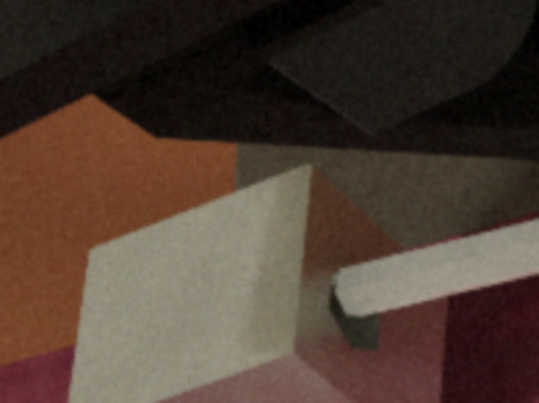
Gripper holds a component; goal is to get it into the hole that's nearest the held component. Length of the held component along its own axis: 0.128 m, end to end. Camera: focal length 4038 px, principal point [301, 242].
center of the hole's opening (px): [355, 311]
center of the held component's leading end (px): [350, 292]
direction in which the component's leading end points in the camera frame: [-0.79, 0.20, 0.57]
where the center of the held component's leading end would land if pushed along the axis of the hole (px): [339, 296]
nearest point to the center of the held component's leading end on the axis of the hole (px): [367, 307]

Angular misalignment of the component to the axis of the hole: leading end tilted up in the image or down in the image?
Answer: up

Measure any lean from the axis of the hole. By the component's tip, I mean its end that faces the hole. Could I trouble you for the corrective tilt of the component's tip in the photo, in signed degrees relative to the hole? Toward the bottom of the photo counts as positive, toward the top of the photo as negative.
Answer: +5.3°

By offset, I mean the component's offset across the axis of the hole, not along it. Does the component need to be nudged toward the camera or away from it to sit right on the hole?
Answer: Away from it

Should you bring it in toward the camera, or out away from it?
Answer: Out away from it

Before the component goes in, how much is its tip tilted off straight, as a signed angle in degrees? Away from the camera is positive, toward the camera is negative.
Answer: +4.0°

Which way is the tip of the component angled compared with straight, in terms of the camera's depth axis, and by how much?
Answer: Away from the camera, 4.0°
